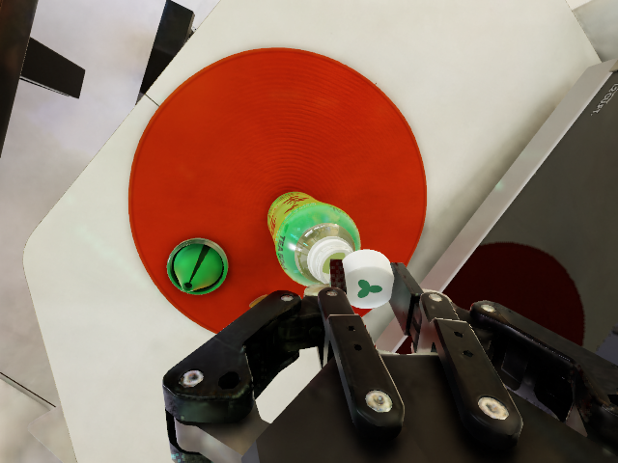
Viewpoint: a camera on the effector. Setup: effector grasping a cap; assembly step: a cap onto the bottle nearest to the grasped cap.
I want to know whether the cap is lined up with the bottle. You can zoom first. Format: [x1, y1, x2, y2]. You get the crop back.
[300, 200, 440, 340]
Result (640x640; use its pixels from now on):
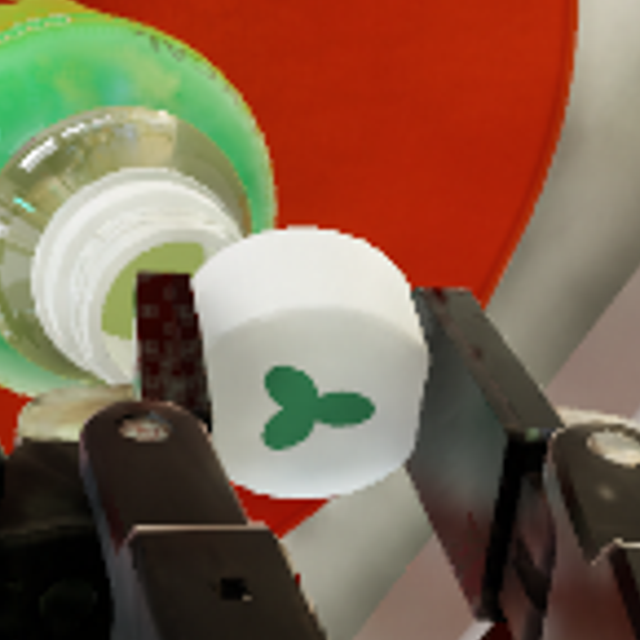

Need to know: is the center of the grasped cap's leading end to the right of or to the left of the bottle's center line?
right

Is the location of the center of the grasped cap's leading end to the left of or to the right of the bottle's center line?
right

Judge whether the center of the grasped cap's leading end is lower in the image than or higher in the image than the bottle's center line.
higher

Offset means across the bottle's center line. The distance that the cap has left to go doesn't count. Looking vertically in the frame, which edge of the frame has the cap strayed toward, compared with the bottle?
The top edge

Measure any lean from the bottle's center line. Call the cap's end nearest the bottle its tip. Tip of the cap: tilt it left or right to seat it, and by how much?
Left by 13°

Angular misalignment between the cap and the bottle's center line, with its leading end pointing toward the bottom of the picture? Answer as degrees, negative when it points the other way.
-18

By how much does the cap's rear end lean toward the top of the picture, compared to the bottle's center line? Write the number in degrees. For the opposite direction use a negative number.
-18

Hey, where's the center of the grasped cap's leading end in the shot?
(293, 324)

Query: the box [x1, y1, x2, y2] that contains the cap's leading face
[173, 223, 414, 416]

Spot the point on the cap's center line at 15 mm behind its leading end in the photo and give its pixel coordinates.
(308, 401)

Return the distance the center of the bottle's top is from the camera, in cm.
18.8 cm

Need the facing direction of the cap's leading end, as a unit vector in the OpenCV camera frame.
[0.04, -0.50, 0.87]

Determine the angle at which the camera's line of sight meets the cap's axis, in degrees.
38 deg

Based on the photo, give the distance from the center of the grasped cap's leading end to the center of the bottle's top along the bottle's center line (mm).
13.3 mm

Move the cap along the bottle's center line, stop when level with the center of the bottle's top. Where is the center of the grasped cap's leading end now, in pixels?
(257, 292)
